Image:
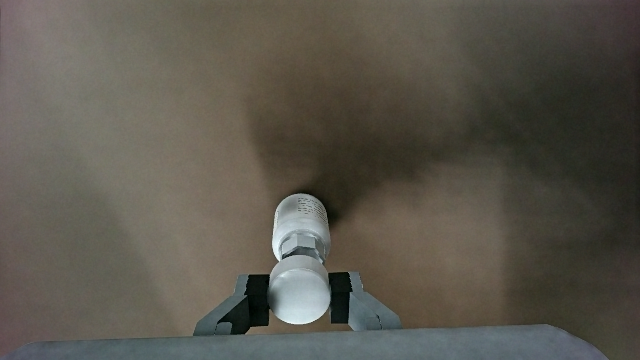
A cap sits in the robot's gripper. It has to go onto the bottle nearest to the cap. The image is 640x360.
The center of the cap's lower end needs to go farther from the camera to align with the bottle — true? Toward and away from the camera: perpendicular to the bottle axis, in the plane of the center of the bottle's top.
no

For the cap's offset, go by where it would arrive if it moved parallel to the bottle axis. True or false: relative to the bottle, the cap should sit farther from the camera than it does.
False

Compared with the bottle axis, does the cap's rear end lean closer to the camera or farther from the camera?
closer
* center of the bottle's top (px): (302, 265)
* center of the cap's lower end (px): (299, 281)
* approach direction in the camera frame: [-0.06, -0.40, 0.91]
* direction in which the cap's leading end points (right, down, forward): [-0.05, -0.29, 0.96]
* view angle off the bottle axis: 37°
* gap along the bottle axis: 10.3 mm
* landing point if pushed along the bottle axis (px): (299, 268)
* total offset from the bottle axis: 2.7 mm
